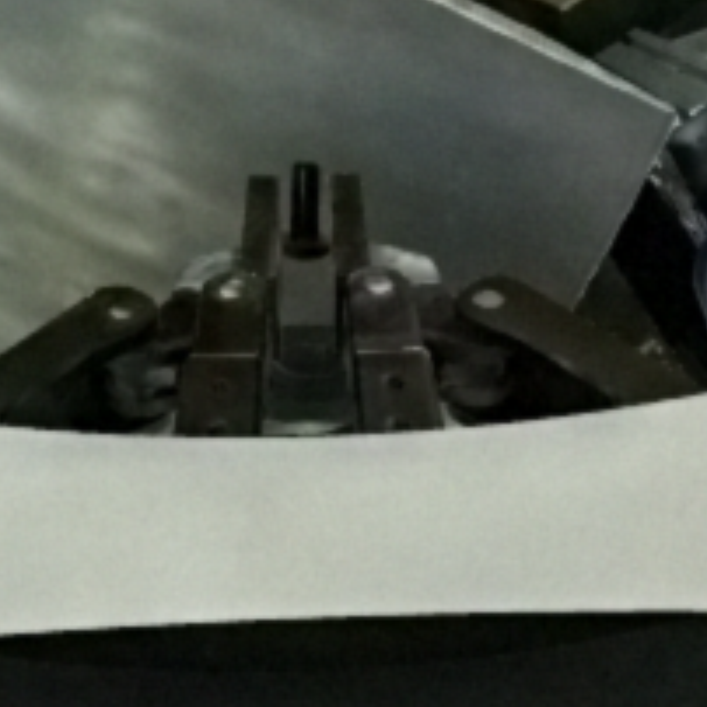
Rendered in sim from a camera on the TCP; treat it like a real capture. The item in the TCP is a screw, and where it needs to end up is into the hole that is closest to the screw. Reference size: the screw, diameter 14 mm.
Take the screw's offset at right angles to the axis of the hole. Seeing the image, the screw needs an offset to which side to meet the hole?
The right
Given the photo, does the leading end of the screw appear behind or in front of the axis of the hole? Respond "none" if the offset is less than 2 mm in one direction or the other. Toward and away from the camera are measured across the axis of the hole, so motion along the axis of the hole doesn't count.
In front
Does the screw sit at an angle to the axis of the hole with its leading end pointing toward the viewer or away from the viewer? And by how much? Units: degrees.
Toward, 6°
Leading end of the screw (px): (303, 258)
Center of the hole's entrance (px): (311, 360)
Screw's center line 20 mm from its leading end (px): (305, 170)
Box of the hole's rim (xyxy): [278, 345, 344, 375]
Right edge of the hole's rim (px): (344, 360)
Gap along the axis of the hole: 34.4 mm
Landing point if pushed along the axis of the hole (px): (301, 390)
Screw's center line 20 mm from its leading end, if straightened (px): (305, 172)
